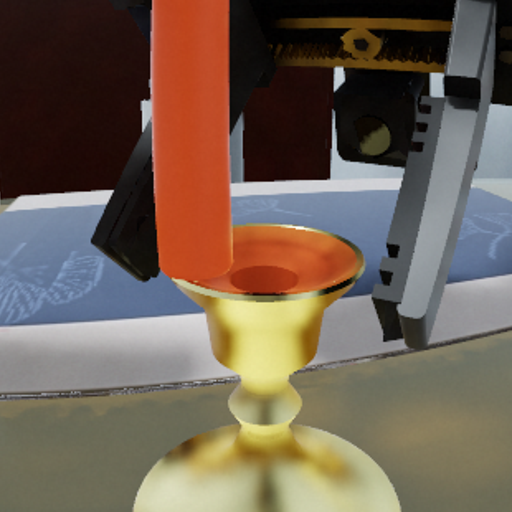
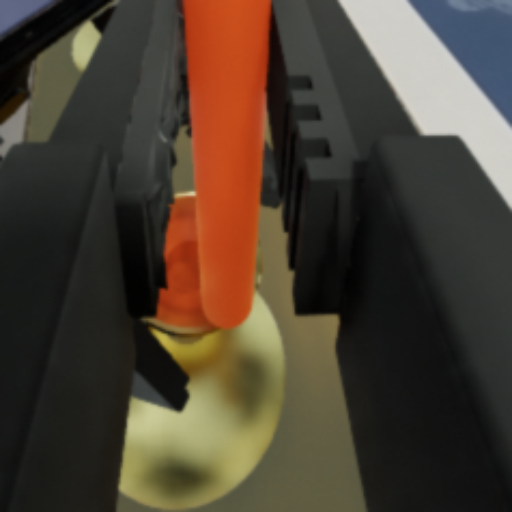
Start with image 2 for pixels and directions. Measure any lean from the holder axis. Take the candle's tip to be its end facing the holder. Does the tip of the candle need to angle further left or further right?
Further left
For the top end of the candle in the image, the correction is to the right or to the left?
right
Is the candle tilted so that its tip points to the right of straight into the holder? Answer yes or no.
yes
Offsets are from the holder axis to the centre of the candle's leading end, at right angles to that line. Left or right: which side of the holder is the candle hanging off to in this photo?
right
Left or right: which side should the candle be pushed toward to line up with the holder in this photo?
left
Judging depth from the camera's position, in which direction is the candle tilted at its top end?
Toward the camera's position
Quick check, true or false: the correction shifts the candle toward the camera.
False
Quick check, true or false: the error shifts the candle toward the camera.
True
